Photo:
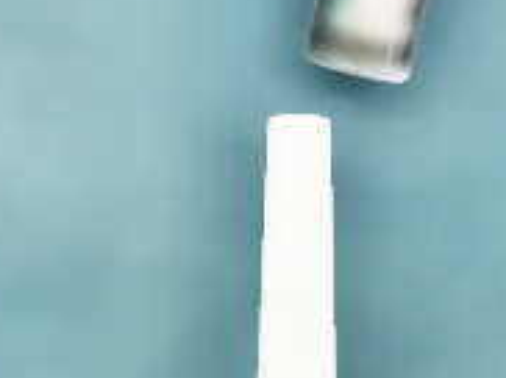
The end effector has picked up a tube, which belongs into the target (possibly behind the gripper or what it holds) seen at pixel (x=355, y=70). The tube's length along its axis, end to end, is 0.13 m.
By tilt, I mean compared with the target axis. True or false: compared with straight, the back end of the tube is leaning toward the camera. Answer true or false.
true

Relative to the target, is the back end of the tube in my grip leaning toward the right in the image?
Yes

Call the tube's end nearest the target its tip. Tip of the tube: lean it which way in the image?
Right

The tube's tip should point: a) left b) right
b

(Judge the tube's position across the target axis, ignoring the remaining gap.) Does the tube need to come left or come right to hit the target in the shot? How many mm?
Right, 4.4 mm

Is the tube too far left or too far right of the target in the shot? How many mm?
Left, 4.4 mm

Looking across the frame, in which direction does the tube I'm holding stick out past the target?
To the left.
